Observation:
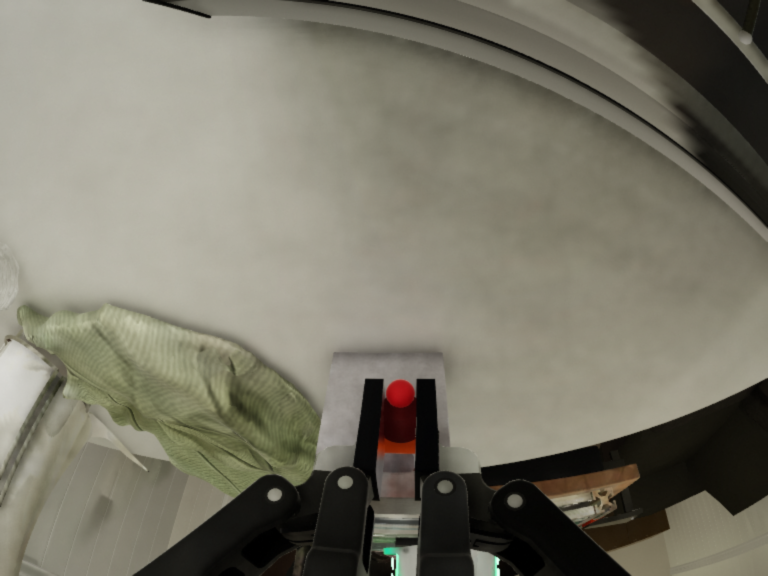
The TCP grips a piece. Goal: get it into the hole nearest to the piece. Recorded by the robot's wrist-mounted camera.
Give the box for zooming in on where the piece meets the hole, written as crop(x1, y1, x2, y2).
crop(340, 360, 480, 500)
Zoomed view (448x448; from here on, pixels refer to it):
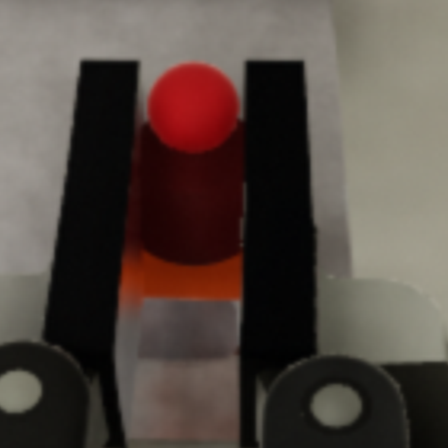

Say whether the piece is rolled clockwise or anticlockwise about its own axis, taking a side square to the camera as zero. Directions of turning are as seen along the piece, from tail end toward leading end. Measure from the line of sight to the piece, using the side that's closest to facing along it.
Clockwise

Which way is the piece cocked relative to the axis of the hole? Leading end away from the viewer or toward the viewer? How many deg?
Toward, 13.5°

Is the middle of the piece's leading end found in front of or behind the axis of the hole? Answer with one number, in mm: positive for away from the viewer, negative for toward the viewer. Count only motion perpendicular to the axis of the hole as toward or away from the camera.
-3

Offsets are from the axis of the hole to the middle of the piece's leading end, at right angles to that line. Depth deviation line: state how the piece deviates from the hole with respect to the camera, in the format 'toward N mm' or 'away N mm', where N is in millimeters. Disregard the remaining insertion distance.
toward 3 mm

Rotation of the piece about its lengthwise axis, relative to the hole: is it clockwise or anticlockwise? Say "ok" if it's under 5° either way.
ok

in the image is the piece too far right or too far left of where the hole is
too far right

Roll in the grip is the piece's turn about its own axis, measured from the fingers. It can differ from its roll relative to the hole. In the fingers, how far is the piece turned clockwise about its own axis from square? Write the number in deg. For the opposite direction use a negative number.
0.4
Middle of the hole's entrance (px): (168, 304)
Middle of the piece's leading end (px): (195, 257)
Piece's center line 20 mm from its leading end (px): (194, 145)
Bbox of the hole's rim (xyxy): [93, 248, 240, 360]
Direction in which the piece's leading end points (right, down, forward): [0.04, 0.90, 0.43]
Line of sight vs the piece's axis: 38.9°
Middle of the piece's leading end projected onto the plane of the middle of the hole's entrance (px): (196, 320)
